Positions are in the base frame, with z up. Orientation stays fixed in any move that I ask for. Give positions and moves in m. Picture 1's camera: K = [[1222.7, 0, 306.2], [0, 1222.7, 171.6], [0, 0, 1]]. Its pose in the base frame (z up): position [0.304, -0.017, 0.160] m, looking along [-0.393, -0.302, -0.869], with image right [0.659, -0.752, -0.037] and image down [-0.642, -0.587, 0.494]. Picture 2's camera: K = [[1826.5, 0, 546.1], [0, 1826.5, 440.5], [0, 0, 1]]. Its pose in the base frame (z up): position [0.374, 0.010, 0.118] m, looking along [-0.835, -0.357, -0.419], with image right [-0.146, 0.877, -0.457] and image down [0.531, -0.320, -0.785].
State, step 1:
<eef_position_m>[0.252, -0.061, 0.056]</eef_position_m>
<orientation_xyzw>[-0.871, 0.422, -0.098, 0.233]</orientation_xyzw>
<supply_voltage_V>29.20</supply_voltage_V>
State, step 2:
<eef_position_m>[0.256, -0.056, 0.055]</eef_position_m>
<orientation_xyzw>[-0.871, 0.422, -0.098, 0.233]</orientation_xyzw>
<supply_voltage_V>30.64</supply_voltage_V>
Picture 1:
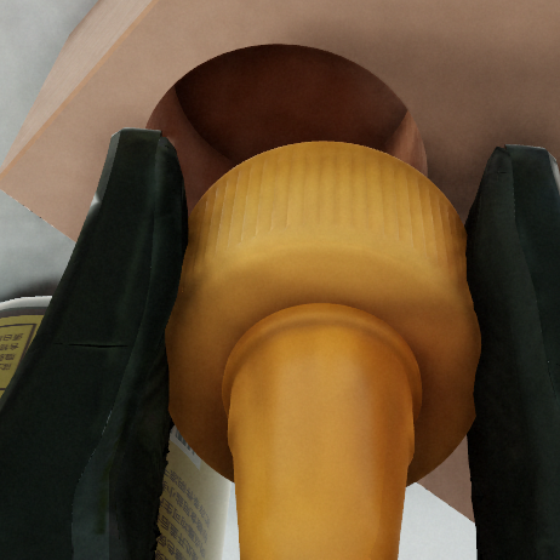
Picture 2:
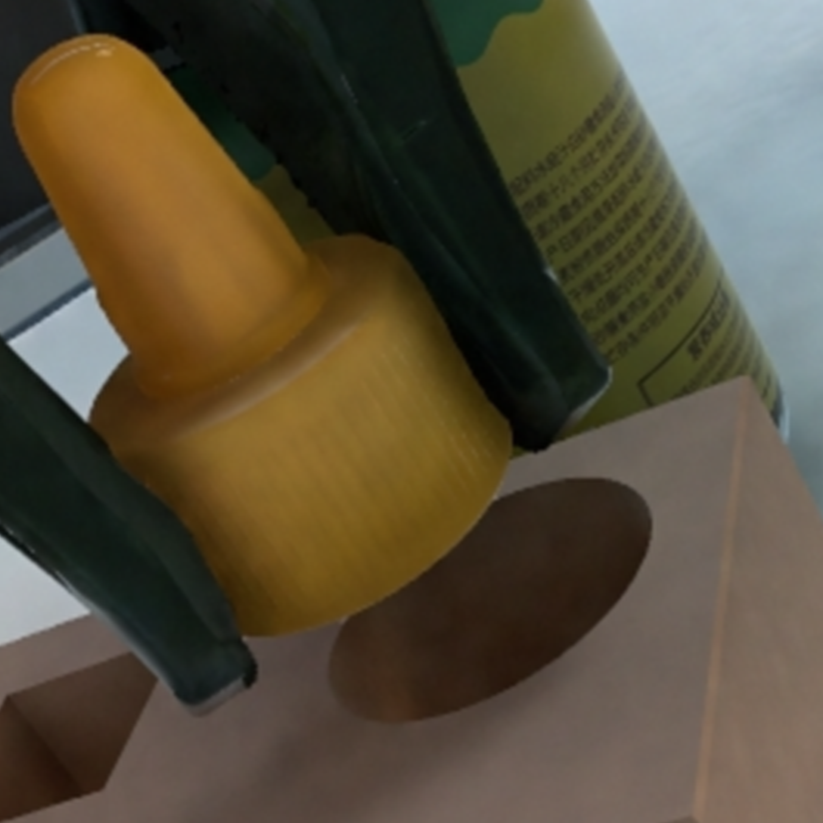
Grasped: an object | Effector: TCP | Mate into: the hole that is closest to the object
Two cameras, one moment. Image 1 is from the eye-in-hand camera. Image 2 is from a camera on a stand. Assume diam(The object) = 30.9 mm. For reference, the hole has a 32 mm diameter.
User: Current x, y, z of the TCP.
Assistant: [0.256, -0.056, 0.055]
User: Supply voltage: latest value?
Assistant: 30.64 V
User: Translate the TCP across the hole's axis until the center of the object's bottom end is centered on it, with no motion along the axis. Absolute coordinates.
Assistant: [0.256, -0.049, 0.055]
